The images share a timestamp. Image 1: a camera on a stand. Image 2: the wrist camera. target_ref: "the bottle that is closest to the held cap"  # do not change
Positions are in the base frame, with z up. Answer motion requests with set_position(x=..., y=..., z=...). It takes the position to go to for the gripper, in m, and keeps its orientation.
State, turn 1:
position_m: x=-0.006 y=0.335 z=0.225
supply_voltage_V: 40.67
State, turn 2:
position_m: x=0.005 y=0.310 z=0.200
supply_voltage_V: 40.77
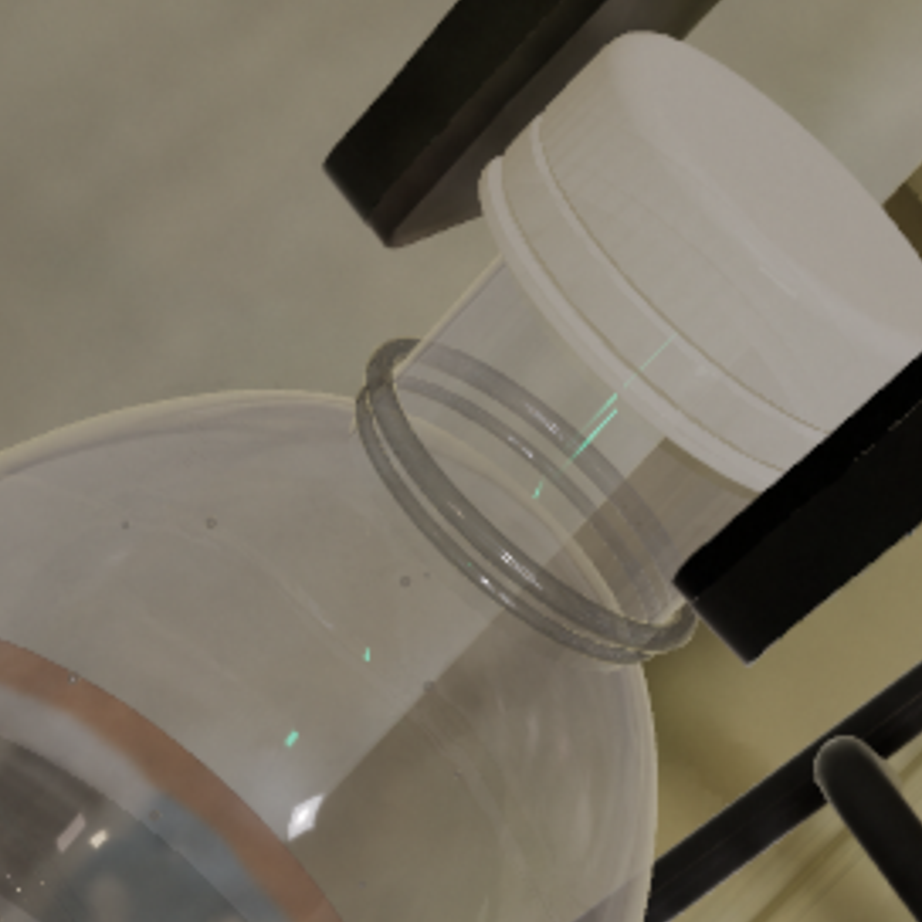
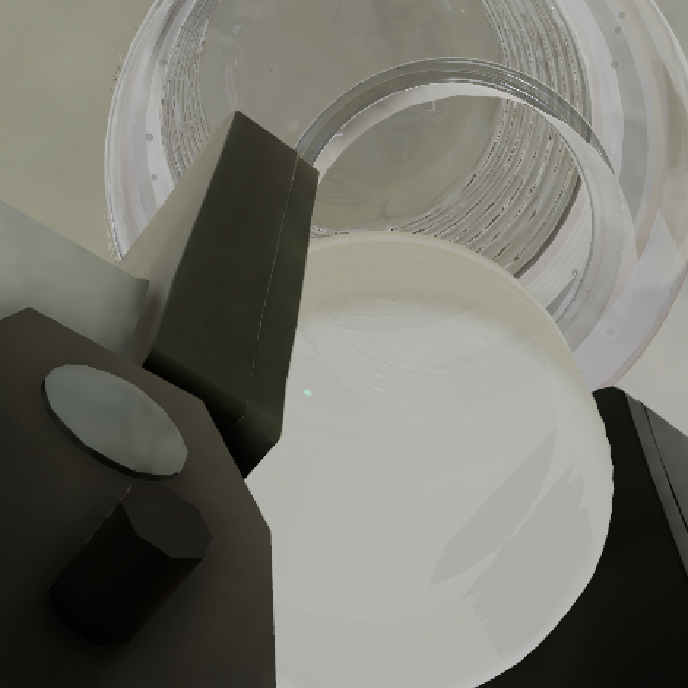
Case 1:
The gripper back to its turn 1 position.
set_position(x=-0.006, y=0.335, z=0.225)
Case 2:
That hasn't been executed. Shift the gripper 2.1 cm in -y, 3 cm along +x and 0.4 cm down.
set_position(x=0.035, y=0.289, z=0.196)
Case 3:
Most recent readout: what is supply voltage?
40.77 V
